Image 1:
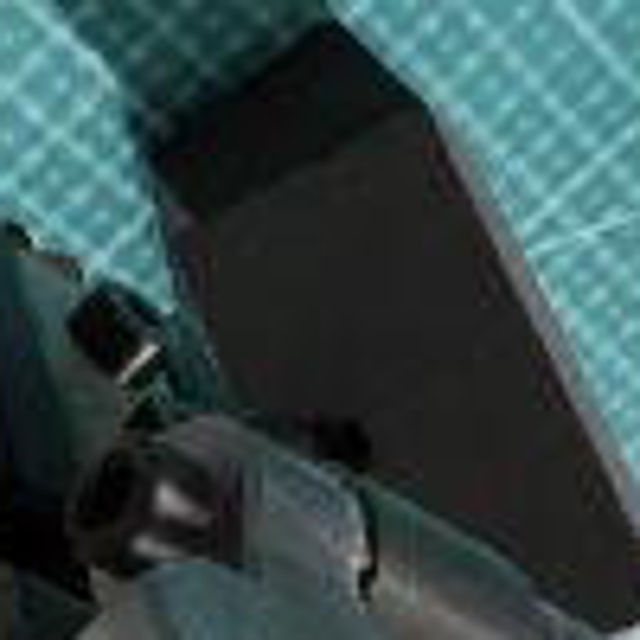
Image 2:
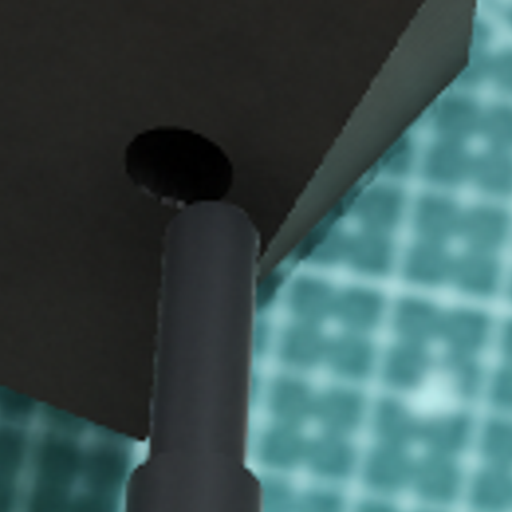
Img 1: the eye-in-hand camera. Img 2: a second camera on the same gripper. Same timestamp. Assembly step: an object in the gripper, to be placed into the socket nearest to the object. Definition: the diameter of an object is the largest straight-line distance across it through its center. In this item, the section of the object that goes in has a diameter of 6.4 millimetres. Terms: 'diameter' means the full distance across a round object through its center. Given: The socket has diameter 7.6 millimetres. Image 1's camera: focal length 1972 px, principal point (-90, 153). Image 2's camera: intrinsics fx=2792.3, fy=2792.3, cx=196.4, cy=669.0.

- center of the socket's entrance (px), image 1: (334, 447)
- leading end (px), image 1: (291, 445)
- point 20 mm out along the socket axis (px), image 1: (270, 420)
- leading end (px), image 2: (212, 226)
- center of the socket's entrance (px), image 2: (178, 168)
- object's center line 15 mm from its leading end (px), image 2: (201, 396)
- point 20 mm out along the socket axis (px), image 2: (115, 389)
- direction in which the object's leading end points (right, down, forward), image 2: [0.05, -0.83, 0.56]
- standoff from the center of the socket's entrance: 2.4 mm
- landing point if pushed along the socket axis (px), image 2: (219, 201)
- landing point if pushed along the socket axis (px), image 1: (299, 448)

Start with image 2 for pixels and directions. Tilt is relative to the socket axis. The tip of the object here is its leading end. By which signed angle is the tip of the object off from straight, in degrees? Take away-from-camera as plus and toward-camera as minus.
+2°

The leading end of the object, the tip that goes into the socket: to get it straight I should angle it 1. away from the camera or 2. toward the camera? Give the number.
2

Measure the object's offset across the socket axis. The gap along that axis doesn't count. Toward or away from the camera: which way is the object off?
Away from the camera

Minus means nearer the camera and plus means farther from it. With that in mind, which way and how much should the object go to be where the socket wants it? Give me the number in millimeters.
-2.1 mm

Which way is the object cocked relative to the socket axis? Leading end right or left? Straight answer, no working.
left

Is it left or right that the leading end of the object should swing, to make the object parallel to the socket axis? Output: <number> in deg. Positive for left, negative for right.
-8
